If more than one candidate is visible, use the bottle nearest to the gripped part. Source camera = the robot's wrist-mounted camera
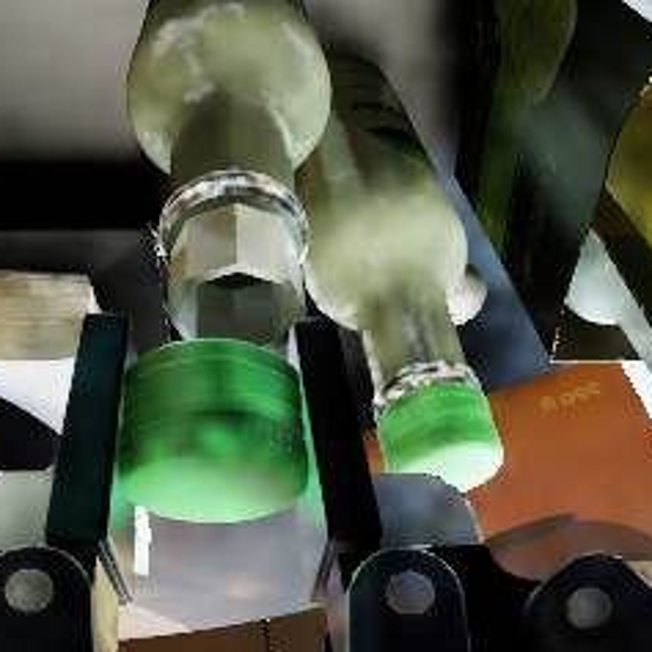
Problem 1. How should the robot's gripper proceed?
Tilt the gripped part's tail end 5.1° closer to the camera, pivoting on its leading end. Move the gripped part 4.0 mm right and 4.5 mm closer to the camera. Then push it straight on.
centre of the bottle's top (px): (237, 314)
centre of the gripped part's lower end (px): (211, 383)
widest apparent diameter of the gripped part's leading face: 179 px
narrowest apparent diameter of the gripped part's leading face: 94 px
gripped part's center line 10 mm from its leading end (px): (212, 445)
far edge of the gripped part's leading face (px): (214, 425)
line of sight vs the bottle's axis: 46.9°
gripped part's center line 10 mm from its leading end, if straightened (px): (212, 442)
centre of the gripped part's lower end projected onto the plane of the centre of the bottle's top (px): (211, 334)
